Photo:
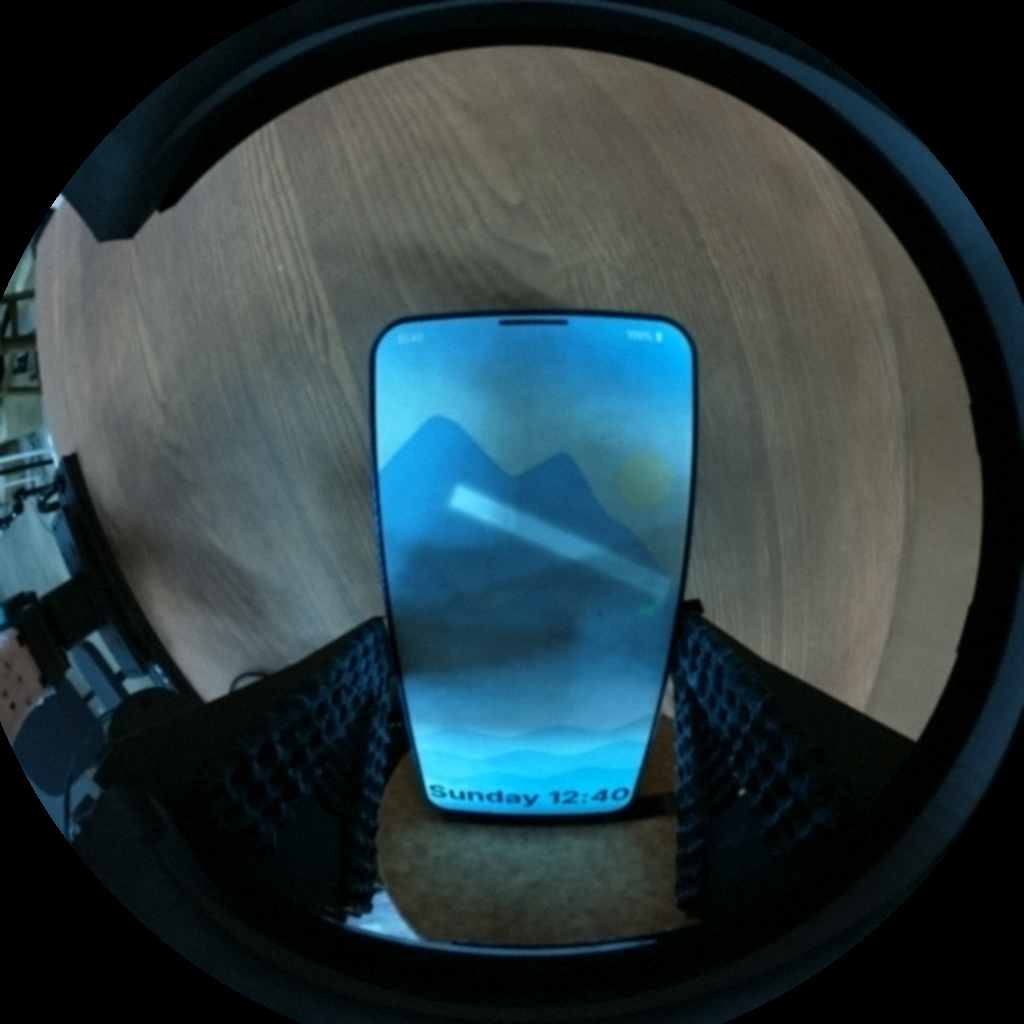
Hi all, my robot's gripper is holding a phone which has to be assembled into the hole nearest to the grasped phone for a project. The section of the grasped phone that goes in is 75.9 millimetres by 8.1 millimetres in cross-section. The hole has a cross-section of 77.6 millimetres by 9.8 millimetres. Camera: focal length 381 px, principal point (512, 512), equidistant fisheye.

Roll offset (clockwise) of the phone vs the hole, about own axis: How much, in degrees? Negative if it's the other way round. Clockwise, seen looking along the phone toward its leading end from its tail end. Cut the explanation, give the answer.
1
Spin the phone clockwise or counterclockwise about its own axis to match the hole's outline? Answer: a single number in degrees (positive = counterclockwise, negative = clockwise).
1
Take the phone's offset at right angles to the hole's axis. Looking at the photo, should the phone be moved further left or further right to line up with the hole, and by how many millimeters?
Further right, 14.4 mm
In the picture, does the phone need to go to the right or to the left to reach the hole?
It needs to go to the right.
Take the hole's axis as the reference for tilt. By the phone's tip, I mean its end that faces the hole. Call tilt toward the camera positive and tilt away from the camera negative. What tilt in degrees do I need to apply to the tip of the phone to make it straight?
-7°
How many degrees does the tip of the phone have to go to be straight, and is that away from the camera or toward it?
7°, away from the camera
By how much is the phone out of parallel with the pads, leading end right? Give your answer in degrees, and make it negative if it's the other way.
0
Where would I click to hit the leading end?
(528, 808)
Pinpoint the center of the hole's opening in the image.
(566, 813)
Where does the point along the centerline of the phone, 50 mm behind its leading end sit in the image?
(531, 718)
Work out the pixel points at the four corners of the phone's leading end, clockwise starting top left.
(442, 794), (615, 797), (618, 813), (438, 810)
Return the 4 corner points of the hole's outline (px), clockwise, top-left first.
(465, 800), (661, 794), (666, 814), (462, 821)
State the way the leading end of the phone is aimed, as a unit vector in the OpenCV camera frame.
[0.01, 0.98, 0.21]
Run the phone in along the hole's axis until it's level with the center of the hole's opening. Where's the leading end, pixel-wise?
(528, 813)
